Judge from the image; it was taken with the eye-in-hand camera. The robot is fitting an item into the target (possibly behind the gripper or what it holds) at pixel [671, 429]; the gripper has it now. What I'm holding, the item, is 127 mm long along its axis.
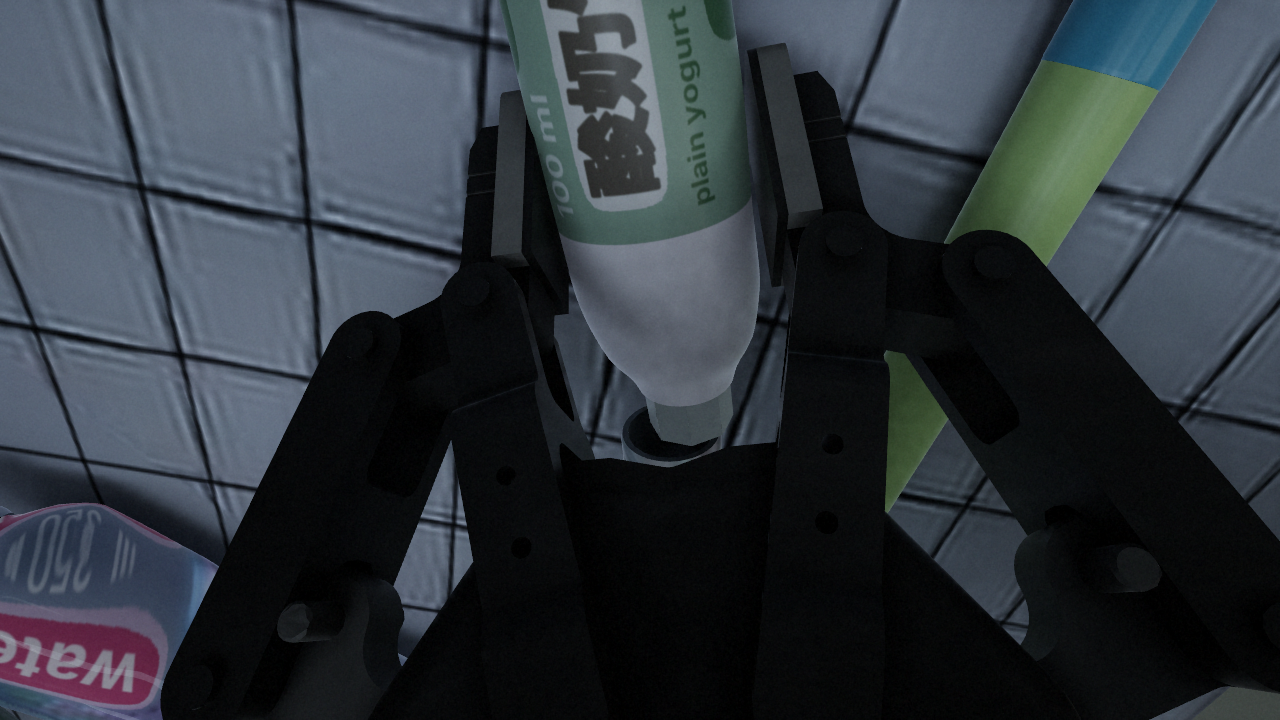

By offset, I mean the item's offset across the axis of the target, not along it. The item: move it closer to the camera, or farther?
Farther

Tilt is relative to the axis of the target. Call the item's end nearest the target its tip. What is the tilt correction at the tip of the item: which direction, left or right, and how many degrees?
Left, 5°

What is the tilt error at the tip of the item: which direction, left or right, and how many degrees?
Right, 5°

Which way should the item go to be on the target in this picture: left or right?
left

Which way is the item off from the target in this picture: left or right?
right

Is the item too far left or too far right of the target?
right

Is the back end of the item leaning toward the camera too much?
Yes

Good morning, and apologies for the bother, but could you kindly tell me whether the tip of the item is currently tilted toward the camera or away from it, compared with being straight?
Away
